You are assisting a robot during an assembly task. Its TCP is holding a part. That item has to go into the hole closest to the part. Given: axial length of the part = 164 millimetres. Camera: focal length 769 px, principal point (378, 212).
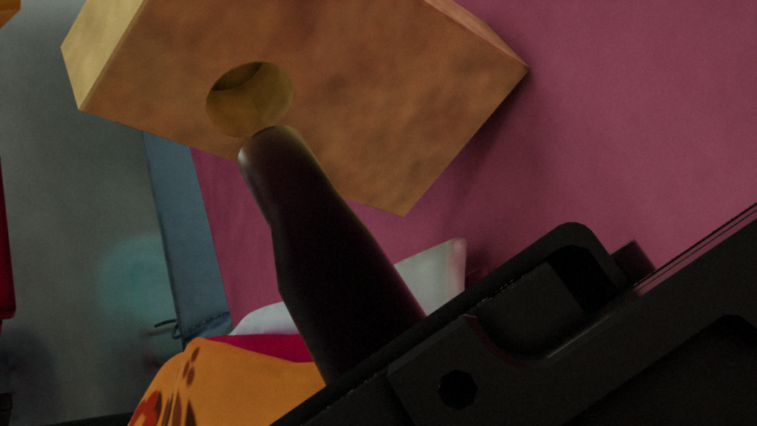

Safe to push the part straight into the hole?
Yes. It's lined up and straight, so guide it straight in.
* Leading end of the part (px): (270, 152)
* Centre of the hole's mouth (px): (250, 100)
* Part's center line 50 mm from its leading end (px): (351, 304)
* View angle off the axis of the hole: 39°
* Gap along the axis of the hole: 20 mm
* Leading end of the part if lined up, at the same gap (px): (275, 147)
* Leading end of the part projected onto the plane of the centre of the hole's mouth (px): (245, 105)
